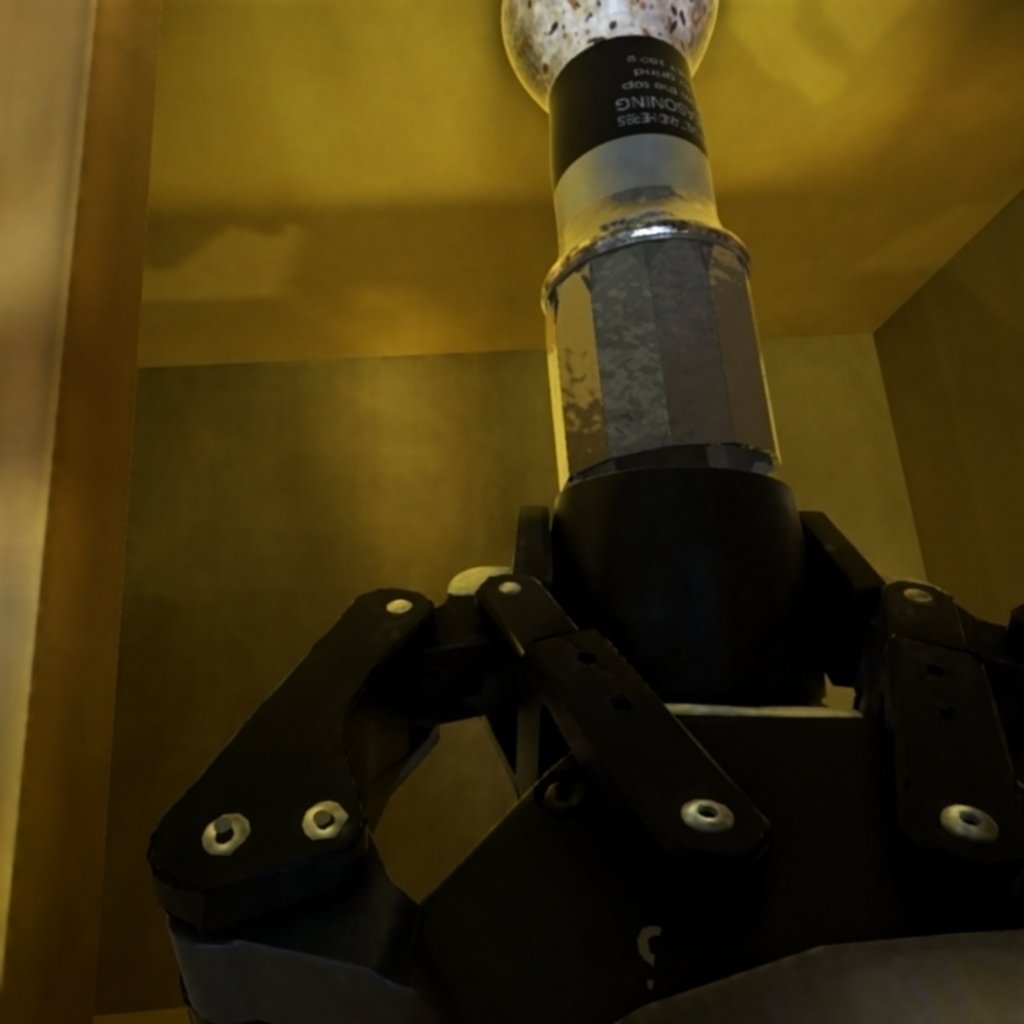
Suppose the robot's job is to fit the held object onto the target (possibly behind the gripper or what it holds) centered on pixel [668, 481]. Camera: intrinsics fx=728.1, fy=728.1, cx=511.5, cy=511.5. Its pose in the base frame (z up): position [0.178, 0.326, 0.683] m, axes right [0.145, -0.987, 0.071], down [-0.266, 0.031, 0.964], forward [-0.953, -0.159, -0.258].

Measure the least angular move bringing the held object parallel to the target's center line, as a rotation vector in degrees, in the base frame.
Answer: [5, 2, 0]
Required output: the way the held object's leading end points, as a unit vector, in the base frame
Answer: [0.04, -0.09, -1.00]
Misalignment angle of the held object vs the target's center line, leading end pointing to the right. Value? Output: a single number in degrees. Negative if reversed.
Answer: 6
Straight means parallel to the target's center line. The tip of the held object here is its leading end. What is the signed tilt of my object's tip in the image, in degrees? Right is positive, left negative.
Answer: 6°
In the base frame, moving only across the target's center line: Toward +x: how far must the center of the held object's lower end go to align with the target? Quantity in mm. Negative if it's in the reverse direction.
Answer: -6
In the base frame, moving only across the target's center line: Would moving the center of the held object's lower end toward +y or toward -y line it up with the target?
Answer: -y
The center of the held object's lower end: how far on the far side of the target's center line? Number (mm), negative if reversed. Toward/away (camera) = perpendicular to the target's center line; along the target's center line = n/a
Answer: -6
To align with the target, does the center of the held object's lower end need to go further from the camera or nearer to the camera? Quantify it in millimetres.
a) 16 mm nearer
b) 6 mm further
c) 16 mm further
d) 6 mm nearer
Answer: b
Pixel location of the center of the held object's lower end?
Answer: (670, 498)
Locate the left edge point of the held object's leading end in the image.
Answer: (556, 502)
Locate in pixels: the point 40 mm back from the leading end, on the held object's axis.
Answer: (676, 683)
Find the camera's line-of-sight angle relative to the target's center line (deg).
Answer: 74°
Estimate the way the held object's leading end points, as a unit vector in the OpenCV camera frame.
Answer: [0.02, -0.97, 0.23]
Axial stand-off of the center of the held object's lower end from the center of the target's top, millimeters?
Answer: 6 mm
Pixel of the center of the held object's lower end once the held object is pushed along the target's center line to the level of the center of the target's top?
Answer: (667, 473)
